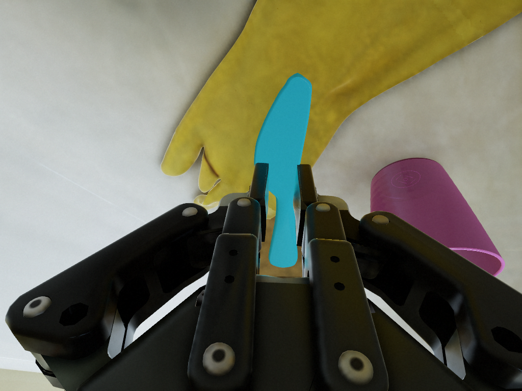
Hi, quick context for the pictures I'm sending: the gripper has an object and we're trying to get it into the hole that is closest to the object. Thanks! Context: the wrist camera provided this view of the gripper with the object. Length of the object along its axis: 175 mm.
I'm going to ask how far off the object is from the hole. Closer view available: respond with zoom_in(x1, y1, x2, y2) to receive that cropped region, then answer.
zoom_in(230, 190, 330, 290)
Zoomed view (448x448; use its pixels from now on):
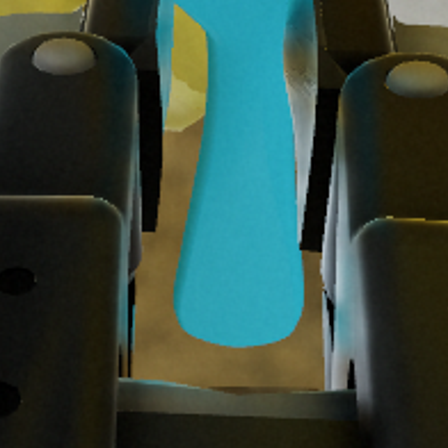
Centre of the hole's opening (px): [262, 403]
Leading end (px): [235, 336]
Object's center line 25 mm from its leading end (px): [238, 280]
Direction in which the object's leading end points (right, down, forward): [0.04, 0.59, 0.81]
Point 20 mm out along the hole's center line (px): [250, 365]
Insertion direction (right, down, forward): [0.18, 0.59, 0.79]
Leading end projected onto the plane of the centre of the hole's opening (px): [245, 369]
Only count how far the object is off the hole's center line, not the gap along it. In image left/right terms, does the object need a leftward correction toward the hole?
No
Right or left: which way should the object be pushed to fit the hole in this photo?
It should be pushed to the right.
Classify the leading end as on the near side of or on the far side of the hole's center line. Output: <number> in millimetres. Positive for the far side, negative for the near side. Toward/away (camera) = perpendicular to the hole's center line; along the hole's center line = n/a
+7.7
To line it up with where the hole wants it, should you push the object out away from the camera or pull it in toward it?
Pull in
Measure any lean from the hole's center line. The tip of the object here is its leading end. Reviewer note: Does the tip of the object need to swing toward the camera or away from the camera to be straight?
The tip needs to swing 2° toward the camera.
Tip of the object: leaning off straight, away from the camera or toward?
Away
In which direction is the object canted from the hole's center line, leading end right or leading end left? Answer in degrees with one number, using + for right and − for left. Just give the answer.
-8
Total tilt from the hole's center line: 8 degrees
